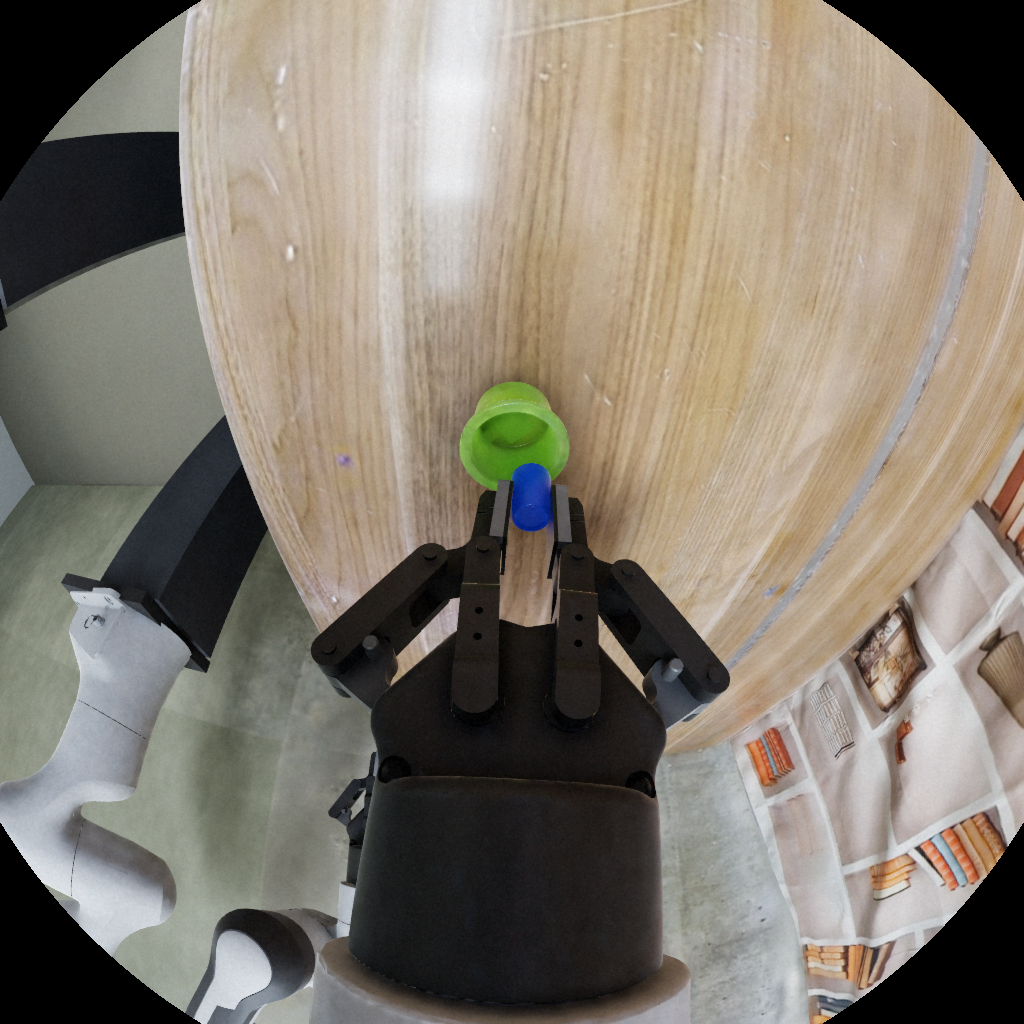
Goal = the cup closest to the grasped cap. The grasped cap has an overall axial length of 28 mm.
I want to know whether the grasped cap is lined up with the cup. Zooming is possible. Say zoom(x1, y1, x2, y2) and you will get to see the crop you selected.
zoom(440, 390, 620, 570)
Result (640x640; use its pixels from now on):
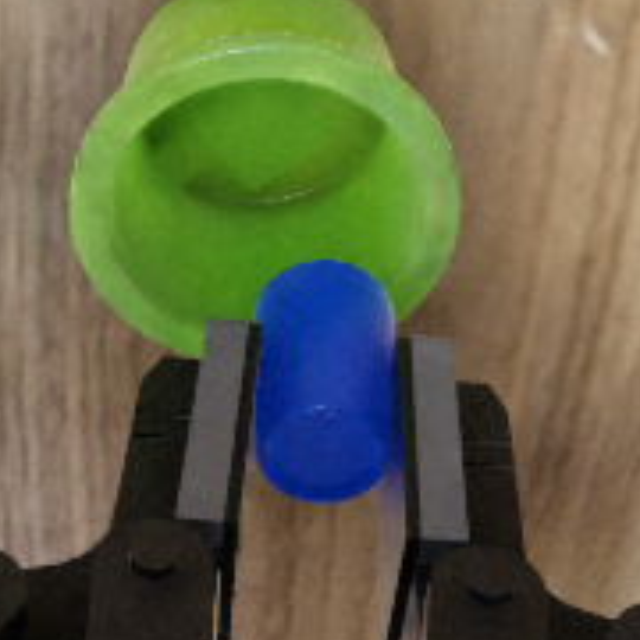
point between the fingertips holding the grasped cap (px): [321, 420]
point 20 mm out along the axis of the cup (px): [269, 313]
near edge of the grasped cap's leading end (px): [320, 258]
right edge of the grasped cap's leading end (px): [393, 314]
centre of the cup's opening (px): [265, 219]
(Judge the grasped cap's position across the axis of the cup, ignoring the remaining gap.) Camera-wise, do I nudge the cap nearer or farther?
nearer
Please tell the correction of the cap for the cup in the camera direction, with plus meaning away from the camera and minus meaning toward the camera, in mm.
-11.5 mm
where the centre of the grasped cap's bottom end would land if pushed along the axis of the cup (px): [321, 286]
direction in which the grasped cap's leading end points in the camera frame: [0.04, -0.66, 0.75]
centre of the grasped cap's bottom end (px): [323, 315]
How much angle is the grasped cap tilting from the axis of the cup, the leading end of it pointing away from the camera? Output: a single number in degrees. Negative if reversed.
1
